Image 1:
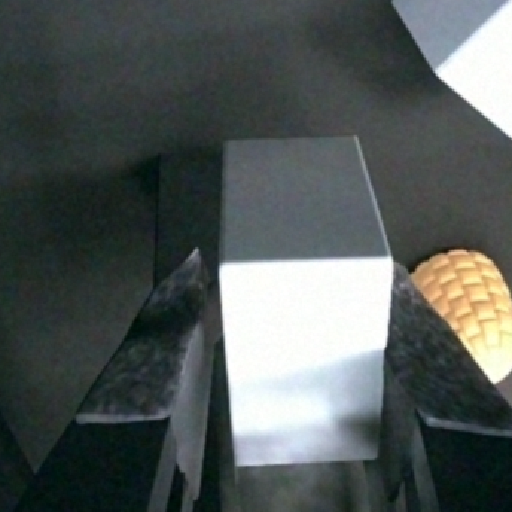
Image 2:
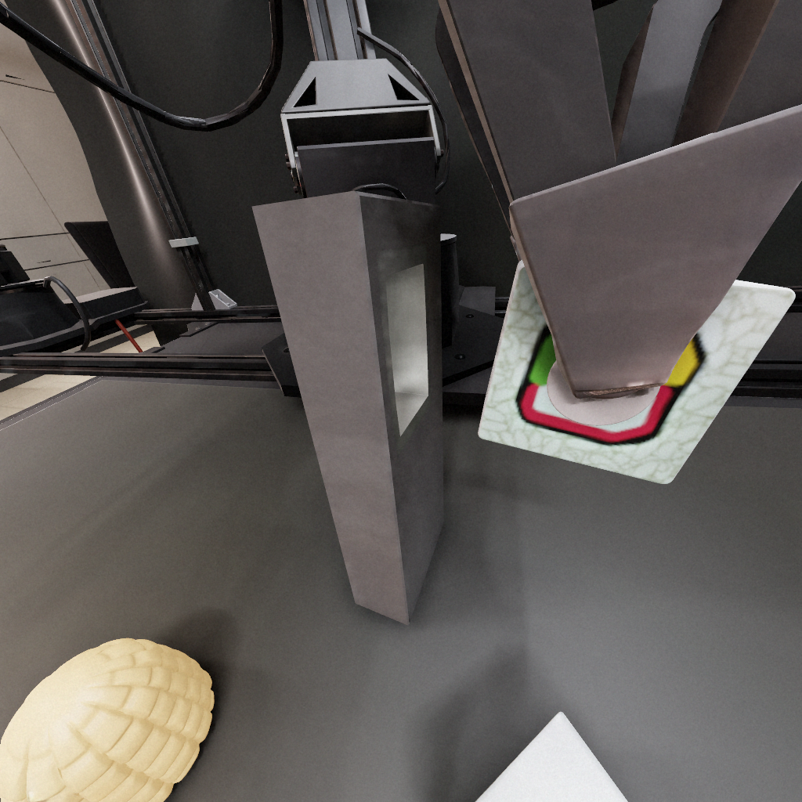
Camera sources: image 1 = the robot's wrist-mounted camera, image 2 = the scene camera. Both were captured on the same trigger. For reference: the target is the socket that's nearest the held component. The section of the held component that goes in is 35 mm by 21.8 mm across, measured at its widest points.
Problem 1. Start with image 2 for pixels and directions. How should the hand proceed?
Swing the held component's tail end 7° toward the top of the picture and 6° to the near side, pivoting on its leading end. Roll it 3° counterclockwise, as seen from its tail end. Move the held component 1.8 mm toward the bottom of the picture and 0.5 mm to the near side. Then slide it straight in.

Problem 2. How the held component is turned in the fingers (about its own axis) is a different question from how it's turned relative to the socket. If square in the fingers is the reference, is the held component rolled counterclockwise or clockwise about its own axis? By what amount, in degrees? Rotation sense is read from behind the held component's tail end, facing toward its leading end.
Counterclockwise, 3°
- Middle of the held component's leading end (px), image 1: x=298, y=381
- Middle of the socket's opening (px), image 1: x=296, y=441
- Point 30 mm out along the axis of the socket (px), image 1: x=308, y=333
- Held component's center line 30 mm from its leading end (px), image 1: x=297, y=228
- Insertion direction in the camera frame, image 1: [-0.05, 0.74, 0.67]
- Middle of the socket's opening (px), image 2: x=411, y=350
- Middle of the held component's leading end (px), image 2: x=498, y=347
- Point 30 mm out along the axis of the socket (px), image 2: x=548, y=358
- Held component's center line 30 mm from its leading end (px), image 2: x=656, y=374
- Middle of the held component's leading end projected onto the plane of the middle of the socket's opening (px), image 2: x=412, y=342
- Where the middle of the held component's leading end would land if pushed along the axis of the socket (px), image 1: x=291, y=449
